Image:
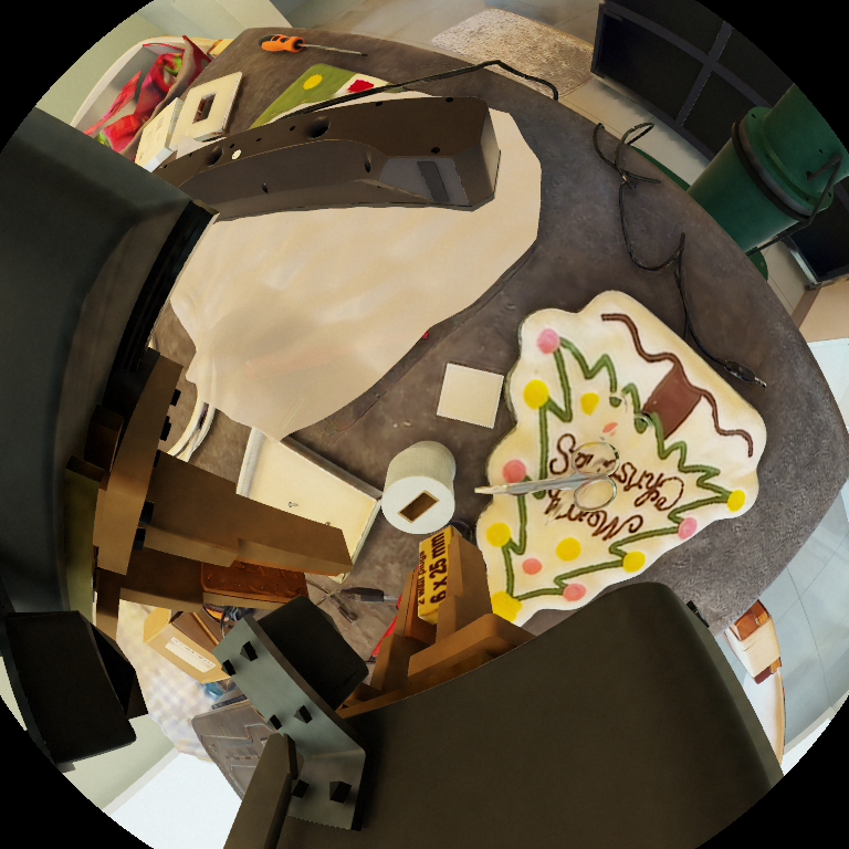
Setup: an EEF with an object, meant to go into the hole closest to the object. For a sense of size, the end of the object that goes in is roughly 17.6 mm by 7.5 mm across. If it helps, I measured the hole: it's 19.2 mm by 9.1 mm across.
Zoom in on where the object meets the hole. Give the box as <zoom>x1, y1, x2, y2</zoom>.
<zoom>340, 440, 540, 640</zoom>
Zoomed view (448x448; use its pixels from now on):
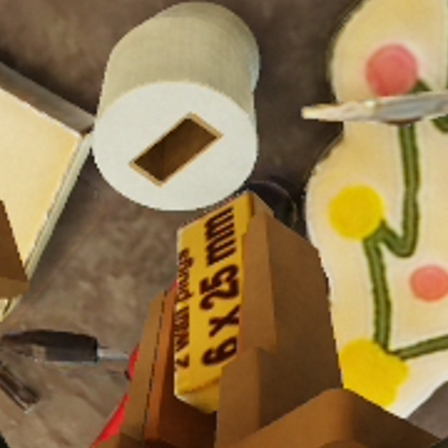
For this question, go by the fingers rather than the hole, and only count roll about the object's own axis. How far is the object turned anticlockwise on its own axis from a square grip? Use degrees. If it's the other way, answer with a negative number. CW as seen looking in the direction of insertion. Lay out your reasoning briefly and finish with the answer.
Across its leading end, its midline runs from (188, 235) to (262, 196)
Square in the fingers, that would run from (194, 240) to (255, 191)
So it's rolled about 12° clockwise
So: -12
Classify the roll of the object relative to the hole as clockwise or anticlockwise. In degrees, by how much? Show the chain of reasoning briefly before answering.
Across its leading end, its midline runs from (188, 235) to (262, 196)
Matched to the hole, that would run from (193, 239) to (257, 192)
So it's rolled about 9° clockwise
So: 9° clockwise
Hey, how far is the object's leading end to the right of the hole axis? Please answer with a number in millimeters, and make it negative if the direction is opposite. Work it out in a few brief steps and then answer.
Leading end at (224, 216), hole at (174, 150)
Gap along the axis ≈ 32.7 mm
Pushed straight in, it lands at (221, 121)
Its miss has a component of 46.6 px to the right
Scale that way ≈ 4.34 px/mm
Offset = 46.6 / 4.34 = 10.7 mm
So: 10.7
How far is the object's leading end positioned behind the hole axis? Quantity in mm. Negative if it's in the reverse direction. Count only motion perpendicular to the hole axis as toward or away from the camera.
-8.4
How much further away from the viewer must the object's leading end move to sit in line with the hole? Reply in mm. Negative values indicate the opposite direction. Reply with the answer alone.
8.4
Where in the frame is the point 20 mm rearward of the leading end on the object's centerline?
(226, 292)
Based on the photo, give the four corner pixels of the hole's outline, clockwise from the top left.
(132, 162), (188, 115), (217, 137), (161, 182)
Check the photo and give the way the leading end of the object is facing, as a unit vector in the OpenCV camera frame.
[0.02, -0.40, 0.91]
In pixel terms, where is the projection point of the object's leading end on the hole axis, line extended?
(169, 246)
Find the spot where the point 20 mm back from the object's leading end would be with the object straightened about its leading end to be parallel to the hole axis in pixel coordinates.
(226, 291)
